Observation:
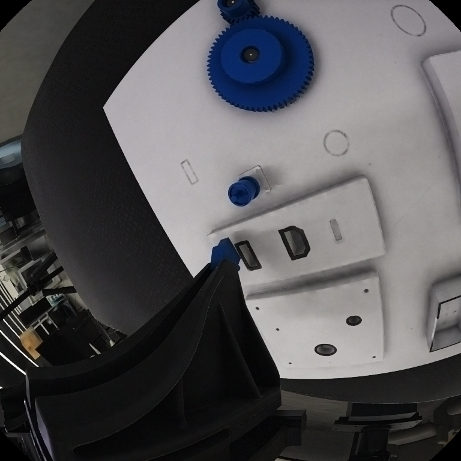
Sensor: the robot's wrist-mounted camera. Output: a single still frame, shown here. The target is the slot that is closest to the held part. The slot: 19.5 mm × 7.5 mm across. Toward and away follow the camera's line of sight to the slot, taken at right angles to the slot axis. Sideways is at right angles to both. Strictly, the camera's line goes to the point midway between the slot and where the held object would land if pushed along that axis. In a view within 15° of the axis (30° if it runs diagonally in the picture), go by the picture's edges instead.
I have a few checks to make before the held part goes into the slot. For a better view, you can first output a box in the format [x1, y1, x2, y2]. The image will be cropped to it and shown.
[180, 200, 280, 300]
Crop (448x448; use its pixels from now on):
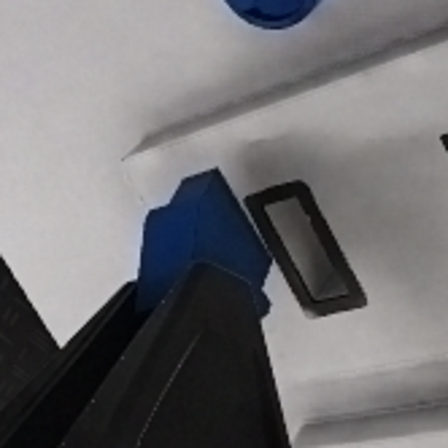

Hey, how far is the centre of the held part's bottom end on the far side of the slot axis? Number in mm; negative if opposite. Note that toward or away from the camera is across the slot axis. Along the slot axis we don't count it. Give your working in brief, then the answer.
Leading end at (228, 220), slot at (305, 252)
Gap along the axis ≈ 7.4 mm
Pushed straight in, it lands at (247, 197)
Its miss has a component of 9.6 px closer to the camera
Scale that way ≈ 4.86 px/mm
Offset = 9.6 / 4.86 = 2.0 mm
Answer: -2.0

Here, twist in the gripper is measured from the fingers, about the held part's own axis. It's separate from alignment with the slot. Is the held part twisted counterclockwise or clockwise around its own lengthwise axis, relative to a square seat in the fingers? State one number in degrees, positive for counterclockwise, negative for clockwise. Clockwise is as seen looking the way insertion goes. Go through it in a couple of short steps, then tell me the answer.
Across its leading end, its midline runs from (199, 172) to (255, 265)
Square in the fingers, that would run from (198, 173) to (256, 264)
So it's rolled about 2° clockwise
Answer: -2

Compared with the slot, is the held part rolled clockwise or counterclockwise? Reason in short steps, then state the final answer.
Across its leading end, its midline runs from (199, 172) to (255, 265)
Matched to the slot, that would run from (197, 173) to (258, 264)
So it's rolled about 3° clockwise
Answer: clockwise

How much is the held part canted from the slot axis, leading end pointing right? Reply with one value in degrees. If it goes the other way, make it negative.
-11
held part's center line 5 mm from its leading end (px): (219, 239)
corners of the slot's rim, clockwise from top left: (259, 206), (298, 195), (351, 296), (312, 304)
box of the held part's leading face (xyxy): [181, 167, 273, 269]
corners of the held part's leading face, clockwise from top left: (181, 178), (217, 167), (273, 260), (238, 269)
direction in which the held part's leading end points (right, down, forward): [0.26, -0.51, 0.82]
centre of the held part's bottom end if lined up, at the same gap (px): (288, 277)
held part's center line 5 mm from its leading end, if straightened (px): (214, 236)
